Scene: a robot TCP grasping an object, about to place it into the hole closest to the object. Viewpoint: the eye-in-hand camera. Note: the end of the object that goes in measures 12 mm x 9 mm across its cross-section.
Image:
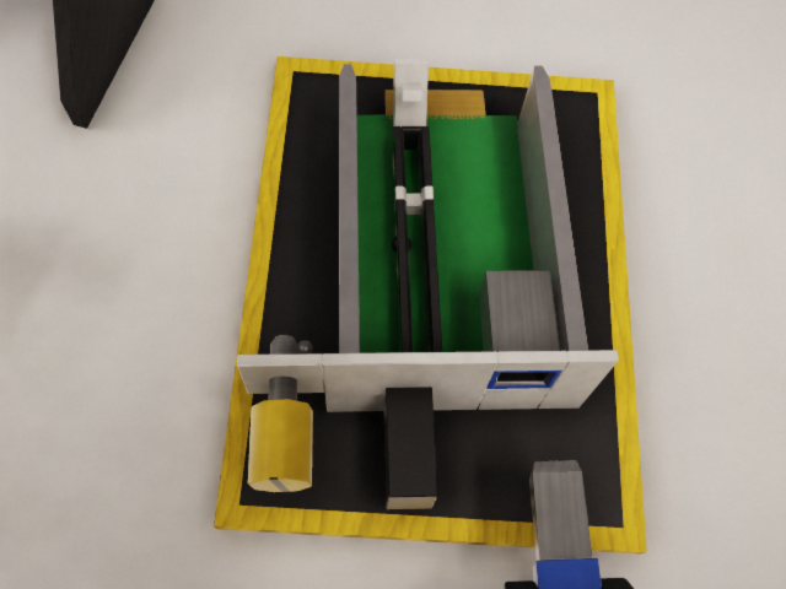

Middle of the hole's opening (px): (523, 380)
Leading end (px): (553, 463)
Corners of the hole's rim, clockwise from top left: (500, 373), (554, 372), (545, 386), (494, 387)
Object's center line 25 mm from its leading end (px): (565, 571)
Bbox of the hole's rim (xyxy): [494, 372, 554, 387]
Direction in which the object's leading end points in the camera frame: [-0.02, -0.91, 0.42]
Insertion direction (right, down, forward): [-0.03, -0.90, 0.43]
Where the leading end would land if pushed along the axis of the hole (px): (544, 381)
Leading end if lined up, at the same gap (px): (532, 463)
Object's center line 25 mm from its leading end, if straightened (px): (566, 571)
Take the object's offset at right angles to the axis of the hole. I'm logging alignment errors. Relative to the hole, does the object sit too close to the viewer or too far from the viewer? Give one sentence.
It sits too far from the viewer.
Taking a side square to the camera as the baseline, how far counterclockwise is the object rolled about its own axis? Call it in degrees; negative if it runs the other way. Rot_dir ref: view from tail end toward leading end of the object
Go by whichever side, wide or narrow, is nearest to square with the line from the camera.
-6.4
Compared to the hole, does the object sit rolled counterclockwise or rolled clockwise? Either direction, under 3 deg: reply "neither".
Counterclockwise
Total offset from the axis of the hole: 5.6 mm
